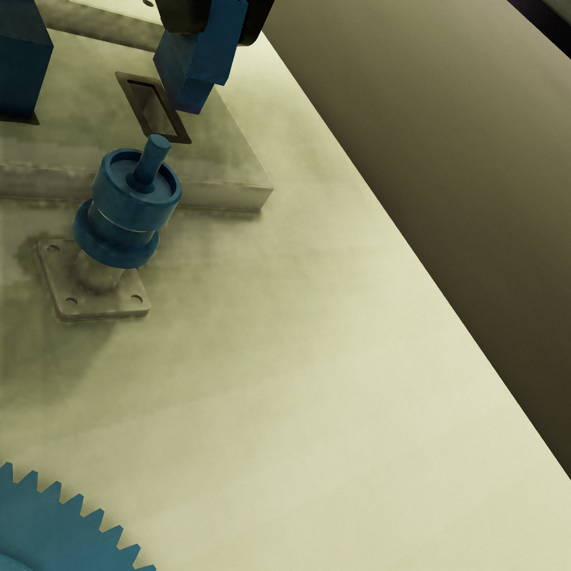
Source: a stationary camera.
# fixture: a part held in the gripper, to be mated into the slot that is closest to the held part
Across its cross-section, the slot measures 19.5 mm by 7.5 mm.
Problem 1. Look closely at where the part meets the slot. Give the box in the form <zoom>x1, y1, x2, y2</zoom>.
<zoom>60, 0, 290, 230</zoom>
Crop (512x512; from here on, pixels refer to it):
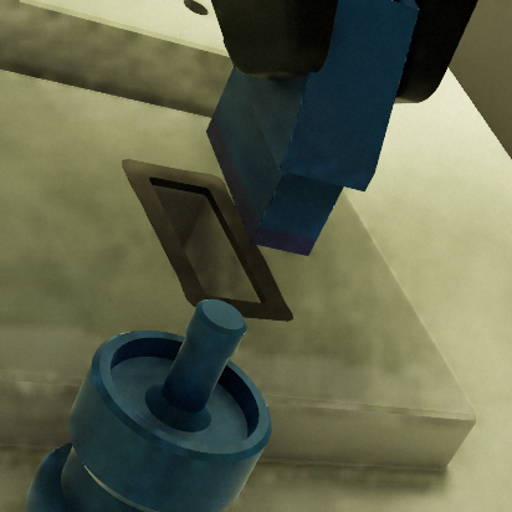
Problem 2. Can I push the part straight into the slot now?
Not yet. Turn the part 5 degrees anticlockwise, as seen from its top. Move the part 3 mm to the left and 1 mm nearer to the camera. Then slide it straight in.
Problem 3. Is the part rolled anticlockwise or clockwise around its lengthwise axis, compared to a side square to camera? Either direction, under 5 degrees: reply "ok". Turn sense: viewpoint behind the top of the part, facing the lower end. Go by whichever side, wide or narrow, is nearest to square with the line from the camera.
anticlockwise
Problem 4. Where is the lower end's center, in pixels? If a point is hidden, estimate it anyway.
[256, 192]
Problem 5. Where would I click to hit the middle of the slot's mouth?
[207, 239]
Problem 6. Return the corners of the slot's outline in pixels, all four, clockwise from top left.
[146, 175], [208, 187], [269, 304], [205, 295]
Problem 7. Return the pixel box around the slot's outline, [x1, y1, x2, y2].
[146, 175, 269, 304]
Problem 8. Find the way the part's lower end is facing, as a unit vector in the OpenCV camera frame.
[-0.49, 0.62, 0.62]
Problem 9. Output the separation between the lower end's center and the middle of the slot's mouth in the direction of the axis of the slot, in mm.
7
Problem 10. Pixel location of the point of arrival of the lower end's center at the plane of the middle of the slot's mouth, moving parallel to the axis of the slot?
[230, 247]
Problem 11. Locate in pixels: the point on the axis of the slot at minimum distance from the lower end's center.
[232, 183]
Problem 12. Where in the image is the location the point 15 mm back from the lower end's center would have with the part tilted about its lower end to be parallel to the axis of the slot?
[315, 67]
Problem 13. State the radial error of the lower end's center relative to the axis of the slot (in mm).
3
